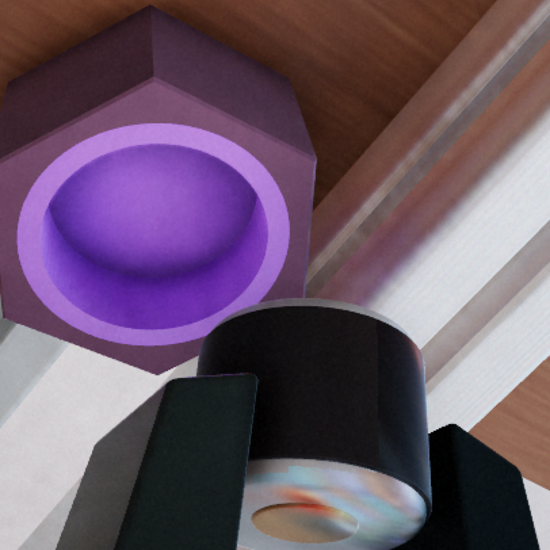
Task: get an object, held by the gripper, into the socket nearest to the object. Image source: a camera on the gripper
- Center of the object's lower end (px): [311, 349]
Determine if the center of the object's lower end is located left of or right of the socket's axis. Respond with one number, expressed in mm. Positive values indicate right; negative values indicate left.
21.6
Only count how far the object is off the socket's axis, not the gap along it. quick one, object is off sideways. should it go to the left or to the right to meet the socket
to the left
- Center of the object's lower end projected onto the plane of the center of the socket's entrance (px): [284, 240]
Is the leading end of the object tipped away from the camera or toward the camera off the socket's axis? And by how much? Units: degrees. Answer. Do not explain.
Toward, 19°
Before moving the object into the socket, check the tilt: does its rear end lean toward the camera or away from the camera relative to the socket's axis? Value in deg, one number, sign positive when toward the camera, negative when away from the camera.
-19
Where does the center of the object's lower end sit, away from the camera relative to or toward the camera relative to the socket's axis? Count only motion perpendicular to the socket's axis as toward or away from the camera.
Away
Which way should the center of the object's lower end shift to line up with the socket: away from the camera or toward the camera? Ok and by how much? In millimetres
Toward, 3.6 mm
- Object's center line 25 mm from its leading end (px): [304, 525]
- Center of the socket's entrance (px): [155, 242]
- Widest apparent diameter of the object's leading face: 212 px
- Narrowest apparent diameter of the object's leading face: 104 px
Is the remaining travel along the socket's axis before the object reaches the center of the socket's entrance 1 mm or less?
No
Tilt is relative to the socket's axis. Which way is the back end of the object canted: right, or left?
It's canted left.
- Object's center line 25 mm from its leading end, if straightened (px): [345, 489]
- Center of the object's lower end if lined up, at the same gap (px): [160, 354]
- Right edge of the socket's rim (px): [267, 225]
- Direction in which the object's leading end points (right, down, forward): [0.07, -0.74, 0.66]
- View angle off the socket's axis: 36°
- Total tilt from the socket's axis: 22°
